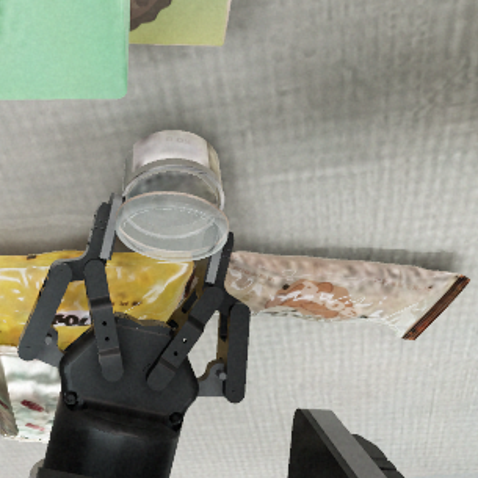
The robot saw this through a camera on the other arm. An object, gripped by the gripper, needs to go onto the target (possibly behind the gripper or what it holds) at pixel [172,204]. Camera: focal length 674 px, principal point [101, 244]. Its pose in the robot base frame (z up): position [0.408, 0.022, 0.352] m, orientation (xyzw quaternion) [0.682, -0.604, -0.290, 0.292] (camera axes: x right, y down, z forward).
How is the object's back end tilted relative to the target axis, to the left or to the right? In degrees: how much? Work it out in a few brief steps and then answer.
Leading end at [171, 223]
10 mm back along its center line: [170, 238]
If it were straight, that would be at [172, 236]
The difference has a component of 2.2 px to the left
At about 1.83 px/mm, that's 2.2 / 1.83 = 1.2 mm
Its back end leans asin(1.2 / 10) = 7° that way, so its leading end points to the right
So: Left, 7°
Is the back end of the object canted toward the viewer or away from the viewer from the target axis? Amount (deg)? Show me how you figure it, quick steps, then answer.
If it were straight, the object would be seen about 47° from end-on
It's seen about 58° from end-on
Its back end leans 58 - 47 = 11° away from the viewer, so its leading end points toward the viewer
So: Away, 11°
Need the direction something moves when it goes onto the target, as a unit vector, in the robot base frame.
[0.00, 0.00, -1.00]
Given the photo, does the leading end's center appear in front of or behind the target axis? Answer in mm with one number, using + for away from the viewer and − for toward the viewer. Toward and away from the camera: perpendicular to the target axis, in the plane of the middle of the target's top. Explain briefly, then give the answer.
Leading end at [171, 223], target at [172, 204]
Gap along the axis ≈ 14.4 mm
Pushed straight on, it lands at [171, 205]
Its miss has a component of 0.1 px away from the viewer
Scale that way ≈ 1.23 px/mm
Offset = 0.1 / 1.23 = 0.1 mm
So: 0.1
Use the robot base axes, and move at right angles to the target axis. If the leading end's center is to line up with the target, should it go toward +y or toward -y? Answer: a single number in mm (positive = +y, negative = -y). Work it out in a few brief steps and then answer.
Move to the right ≈ 0.7 mm, along [0.20, -0.98, 0.00]
Move away from the viewer ≈ -0.1 mm, along [-0.98, -0.20, 0.00]
y: 0.7 × -0.98 + -0.1 × -0.2 = -0.7 mm
So: -0.7
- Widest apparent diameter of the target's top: 104 px
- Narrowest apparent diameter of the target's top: 73 px
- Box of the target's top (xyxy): [120, 166, 224, 239]
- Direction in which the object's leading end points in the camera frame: [0.14, -0.86, 0.49]
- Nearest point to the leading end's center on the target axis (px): [173, 223]
